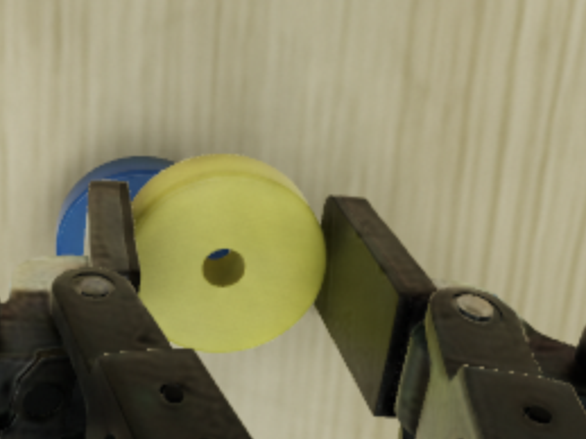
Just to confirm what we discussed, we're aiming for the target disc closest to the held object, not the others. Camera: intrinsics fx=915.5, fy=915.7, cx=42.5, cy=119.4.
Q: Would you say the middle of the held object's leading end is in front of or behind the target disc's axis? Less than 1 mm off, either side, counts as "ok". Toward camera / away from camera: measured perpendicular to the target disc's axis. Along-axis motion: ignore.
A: in front

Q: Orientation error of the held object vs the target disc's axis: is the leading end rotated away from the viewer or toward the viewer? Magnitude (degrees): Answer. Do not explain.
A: 2 degrees toward

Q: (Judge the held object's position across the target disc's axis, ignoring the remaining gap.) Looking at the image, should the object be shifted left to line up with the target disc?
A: Yes

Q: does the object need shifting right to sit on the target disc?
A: no

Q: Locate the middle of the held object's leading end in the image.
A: (215, 241)

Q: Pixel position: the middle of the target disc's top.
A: (142, 251)

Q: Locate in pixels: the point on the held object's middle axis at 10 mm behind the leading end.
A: (224, 267)

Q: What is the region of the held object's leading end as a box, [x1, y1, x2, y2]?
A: [117, 151, 312, 325]

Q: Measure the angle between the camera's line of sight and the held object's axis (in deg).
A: 29

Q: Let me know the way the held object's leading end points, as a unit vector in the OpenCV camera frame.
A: [0.01, -0.34, 0.94]

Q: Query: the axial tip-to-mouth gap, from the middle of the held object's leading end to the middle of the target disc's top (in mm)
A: 20.0

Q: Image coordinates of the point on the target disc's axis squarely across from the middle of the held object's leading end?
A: (150, 298)

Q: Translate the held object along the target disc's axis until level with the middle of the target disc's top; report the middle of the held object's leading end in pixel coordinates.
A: (200, 198)
